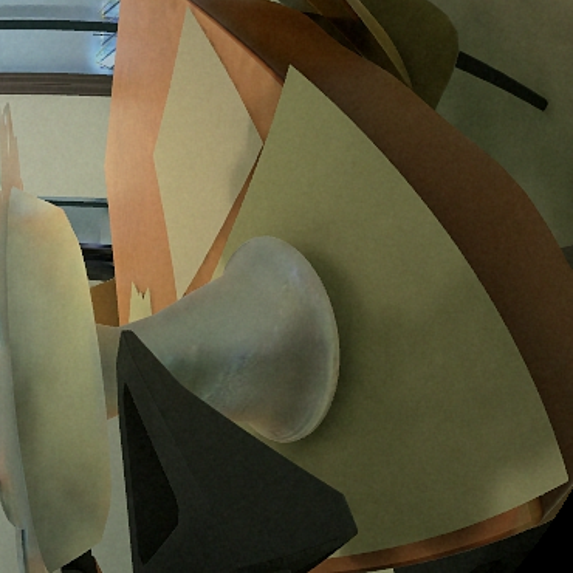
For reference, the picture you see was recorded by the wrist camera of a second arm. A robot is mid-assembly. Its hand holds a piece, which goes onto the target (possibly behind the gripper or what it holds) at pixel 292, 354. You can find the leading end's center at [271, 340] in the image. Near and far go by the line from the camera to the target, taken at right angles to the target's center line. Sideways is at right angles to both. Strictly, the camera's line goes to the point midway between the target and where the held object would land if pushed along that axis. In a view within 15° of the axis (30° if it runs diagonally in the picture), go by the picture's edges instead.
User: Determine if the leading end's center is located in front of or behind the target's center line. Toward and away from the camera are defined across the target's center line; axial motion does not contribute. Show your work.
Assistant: Leading end at [271, 340], target at [292, 354]
Gap along the axis ≈ 12.4 mm
Pushed straight on, it lands at [286, 338]
Its miss has a component of 5.4 px away from the viewer
Scale that way ≈ 0.77 px/mm
Offset = 5.4 / 0.77 = 7.0 mm
=> behind
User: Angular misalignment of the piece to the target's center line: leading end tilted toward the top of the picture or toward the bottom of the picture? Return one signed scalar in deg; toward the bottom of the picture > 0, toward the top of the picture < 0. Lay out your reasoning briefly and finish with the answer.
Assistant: Leading end at [271, 340]
50 mm back along its center line: [205, 355]
If it were straight, that would be at [204, 346]
The difference has a component of 9.0 px toward the bottom of the picture
At about 1.54 px/mm, that's 9.0 / 1.54 = 5.8 mm
Its rear end leans asin(5.8 / 50) = 7° that way, so its leading end points toward the top of the picture
=> -7
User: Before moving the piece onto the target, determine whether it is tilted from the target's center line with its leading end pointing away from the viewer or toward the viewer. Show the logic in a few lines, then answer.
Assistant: If it were straight, the piece would be seen about 60° from end-on
It's seen about 58° from end-on
Its rear end leans 60 - 58 = 2° toward the viewer, so its leading end points away from the viewer
=> away
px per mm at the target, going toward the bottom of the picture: 1.5
